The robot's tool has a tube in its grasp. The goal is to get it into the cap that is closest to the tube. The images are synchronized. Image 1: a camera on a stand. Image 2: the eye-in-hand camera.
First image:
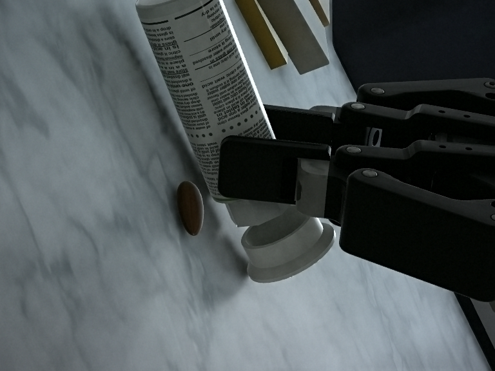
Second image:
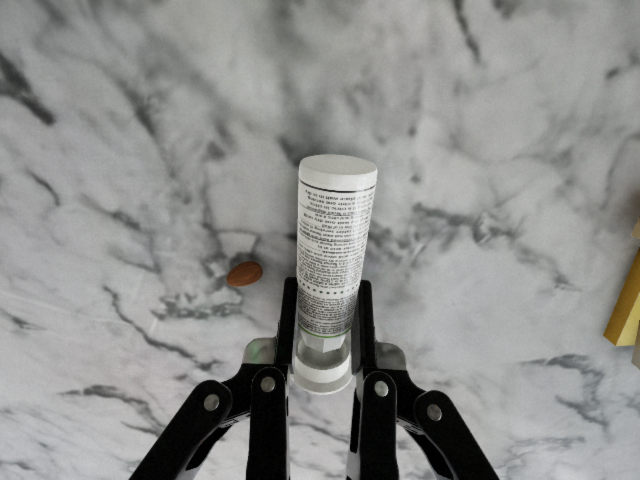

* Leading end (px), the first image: [262, 210]
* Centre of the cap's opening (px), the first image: [276, 225]
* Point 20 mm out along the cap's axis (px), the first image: [252, 179]
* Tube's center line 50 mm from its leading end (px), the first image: [213, 87]
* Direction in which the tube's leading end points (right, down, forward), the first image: [0.34, 0.86, 0.37]
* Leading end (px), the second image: [323, 333]
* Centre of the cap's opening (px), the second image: [322, 347]
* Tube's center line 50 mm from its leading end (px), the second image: [330, 251]
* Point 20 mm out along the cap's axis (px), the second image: [323, 316]
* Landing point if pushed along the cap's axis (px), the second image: [322, 344]
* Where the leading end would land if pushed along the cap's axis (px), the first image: [271, 227]
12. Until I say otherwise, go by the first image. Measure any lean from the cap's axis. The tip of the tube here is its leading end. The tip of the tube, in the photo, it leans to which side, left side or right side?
left
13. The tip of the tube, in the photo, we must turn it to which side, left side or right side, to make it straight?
right
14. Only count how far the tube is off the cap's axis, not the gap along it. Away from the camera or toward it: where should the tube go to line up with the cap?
Toward it
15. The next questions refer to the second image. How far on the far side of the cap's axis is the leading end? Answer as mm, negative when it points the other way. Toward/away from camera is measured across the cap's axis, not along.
2.2
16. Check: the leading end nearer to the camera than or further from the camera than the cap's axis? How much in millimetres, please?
Further, 2.2 mm
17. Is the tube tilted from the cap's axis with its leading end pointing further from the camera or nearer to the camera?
Further
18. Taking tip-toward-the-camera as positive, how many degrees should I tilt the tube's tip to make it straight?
6 degrees
